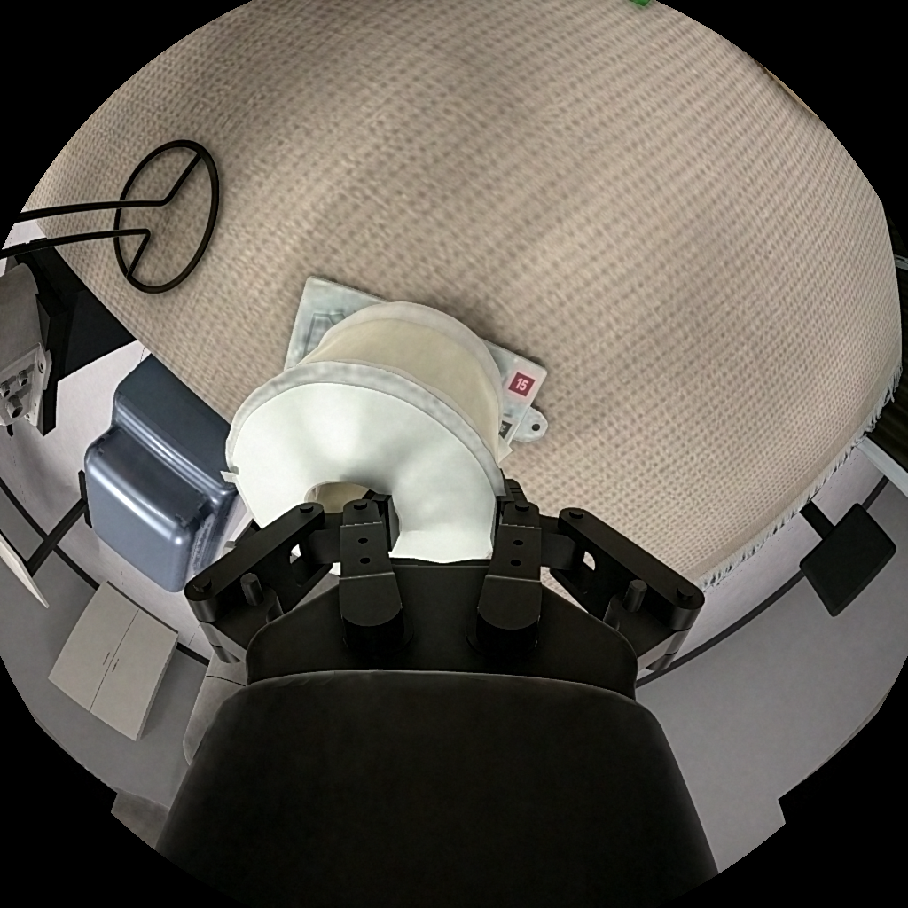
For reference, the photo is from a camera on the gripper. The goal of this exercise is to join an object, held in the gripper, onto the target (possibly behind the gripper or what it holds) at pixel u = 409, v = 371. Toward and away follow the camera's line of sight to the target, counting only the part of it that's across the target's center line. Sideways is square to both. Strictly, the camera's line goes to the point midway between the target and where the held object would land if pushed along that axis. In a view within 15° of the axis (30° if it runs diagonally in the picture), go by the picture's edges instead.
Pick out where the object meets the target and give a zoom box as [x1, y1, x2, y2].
[140, 200, 660, 720]
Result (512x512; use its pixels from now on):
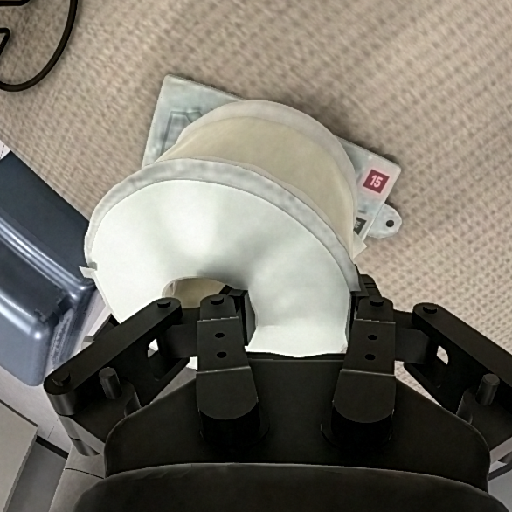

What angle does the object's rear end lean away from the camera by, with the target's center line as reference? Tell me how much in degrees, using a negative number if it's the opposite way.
+8

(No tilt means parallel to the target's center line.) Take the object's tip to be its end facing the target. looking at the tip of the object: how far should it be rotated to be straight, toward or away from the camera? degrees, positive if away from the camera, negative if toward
+8°

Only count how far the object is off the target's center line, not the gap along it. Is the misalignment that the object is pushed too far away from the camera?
Yes

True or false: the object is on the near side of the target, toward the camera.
False

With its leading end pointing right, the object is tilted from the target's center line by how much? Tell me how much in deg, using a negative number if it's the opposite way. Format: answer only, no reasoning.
+4

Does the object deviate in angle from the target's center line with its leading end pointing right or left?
Right
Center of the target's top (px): (265, 168)
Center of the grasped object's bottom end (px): (253, 196)
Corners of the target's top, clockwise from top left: (163, 74), (405, 167), (356, 255), (139, 177)
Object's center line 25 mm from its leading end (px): (243, 216)
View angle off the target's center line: 19 deg
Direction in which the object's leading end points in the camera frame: [0.11, -0.61, 0.79]
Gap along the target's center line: 16.4 mm
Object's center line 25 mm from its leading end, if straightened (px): (247, 213)
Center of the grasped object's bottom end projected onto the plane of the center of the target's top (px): (256, 187)
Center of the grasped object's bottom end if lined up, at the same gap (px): (262, 176)
